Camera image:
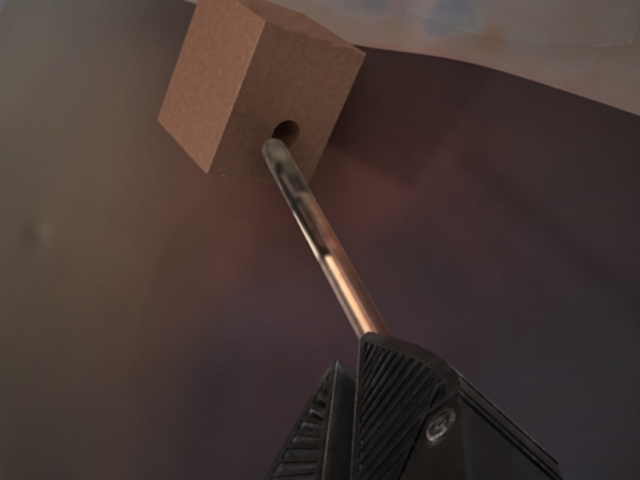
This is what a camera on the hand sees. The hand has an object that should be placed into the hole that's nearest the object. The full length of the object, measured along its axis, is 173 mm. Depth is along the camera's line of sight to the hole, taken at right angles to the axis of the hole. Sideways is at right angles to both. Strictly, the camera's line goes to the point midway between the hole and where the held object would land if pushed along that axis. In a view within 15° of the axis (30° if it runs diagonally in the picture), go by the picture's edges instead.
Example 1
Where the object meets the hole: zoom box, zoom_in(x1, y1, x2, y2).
zoom_in(160, 50, 340, 230)
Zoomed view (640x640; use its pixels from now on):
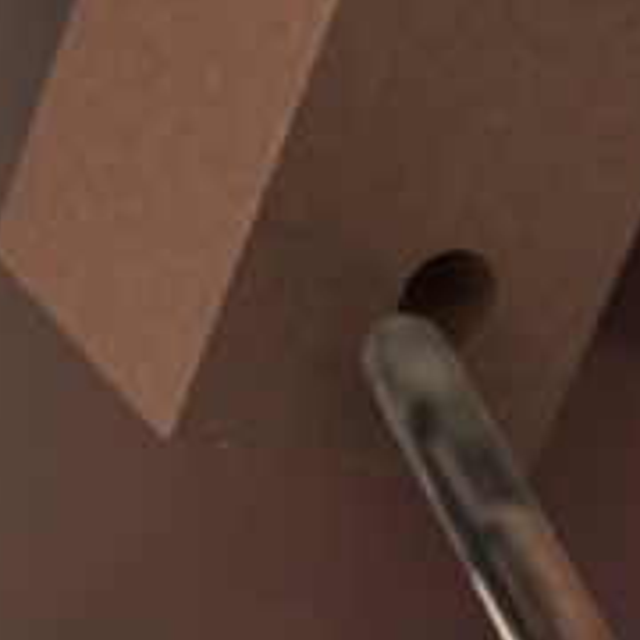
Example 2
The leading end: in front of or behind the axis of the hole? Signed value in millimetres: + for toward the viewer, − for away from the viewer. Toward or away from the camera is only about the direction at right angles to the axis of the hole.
10
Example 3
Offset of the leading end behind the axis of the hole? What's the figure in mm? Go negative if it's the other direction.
-10
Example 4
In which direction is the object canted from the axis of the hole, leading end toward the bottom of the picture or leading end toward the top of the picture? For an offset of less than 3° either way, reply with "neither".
up
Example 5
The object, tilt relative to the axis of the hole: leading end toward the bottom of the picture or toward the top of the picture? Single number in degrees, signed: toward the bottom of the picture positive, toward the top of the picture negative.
-13
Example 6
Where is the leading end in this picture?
[394, 337]
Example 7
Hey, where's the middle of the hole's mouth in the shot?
[447, 302]
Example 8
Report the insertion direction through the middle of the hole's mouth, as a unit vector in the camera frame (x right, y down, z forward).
[-0.53, -0.53, 0.66]
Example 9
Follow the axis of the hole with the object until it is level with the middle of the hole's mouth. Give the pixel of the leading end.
[345, 292]
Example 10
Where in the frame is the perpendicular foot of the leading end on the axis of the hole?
[497, 346]
